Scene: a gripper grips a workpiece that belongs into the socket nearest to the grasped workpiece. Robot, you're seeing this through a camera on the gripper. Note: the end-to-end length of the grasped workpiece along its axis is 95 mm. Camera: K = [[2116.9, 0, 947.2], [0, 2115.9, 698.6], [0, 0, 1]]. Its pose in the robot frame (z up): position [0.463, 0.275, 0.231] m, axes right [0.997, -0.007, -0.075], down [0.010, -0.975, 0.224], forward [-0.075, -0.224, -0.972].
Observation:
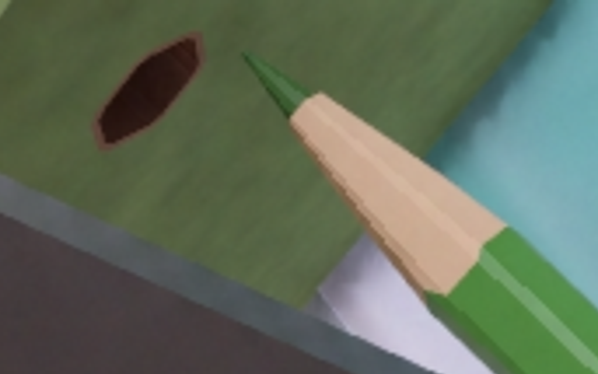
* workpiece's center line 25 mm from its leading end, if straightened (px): [533, 322]
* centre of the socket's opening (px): [149, 91]
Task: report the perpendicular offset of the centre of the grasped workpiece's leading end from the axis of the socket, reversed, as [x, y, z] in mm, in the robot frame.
[-4.4, -4.6, -0.5]
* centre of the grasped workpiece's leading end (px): [245, 52]
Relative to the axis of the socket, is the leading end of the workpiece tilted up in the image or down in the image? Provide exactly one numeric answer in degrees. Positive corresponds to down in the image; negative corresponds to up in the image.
-1
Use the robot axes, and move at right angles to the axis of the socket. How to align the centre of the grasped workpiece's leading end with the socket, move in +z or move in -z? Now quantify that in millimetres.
-z, 0.5 mm
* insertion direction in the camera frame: [-0.73, -0.68, -0.10]
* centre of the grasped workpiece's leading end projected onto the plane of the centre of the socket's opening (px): [206, 16]
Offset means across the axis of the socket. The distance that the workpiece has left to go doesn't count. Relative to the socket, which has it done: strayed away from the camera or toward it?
toward
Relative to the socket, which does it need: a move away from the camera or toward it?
away
